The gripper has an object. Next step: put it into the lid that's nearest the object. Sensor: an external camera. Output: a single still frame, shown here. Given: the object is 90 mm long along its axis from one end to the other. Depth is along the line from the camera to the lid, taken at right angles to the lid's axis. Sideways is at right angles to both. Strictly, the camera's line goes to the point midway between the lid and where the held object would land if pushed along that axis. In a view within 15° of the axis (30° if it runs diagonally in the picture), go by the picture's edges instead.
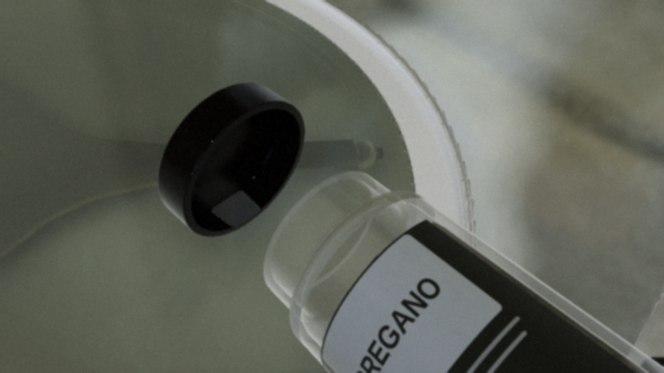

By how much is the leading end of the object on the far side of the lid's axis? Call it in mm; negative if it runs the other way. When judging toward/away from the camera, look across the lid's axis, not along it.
-3
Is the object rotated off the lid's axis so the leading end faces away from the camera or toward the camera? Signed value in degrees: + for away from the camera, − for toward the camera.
10
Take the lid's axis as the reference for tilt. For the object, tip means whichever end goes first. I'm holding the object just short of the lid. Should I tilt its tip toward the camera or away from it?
Toward the camera.
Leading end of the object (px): (324, 235)
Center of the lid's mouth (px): (250, 172)
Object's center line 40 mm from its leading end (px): (449, 344)
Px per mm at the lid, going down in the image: 3.6
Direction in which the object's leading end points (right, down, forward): [-0.66, -0.52, 0.54]
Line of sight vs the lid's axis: 59°
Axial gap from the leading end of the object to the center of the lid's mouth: 30 mm
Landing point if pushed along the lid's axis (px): (243, 171)
